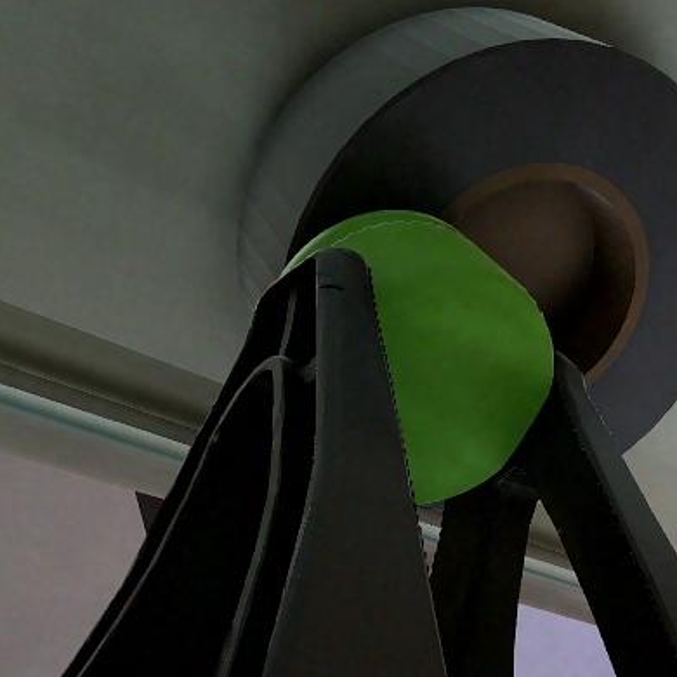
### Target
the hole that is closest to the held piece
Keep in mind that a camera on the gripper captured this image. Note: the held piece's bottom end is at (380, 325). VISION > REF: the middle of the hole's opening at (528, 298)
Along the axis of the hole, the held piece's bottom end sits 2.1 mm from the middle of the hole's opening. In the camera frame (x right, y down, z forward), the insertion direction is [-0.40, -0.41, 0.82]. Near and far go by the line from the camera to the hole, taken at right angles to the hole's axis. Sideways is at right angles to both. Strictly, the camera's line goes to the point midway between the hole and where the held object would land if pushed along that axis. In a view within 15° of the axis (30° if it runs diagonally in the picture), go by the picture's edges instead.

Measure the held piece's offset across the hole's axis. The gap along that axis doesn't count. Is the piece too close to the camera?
Yes.

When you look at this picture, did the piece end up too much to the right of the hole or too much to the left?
left

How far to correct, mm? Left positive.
-15.6 mm
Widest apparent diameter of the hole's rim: 248 px
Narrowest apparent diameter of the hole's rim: 201 px
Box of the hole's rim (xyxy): [413, 178, 635, 408]
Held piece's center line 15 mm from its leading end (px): (426, 379)
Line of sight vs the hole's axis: 35°
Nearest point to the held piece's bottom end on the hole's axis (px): (535, 304)
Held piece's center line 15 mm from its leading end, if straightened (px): (425, 379)
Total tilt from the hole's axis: 1°
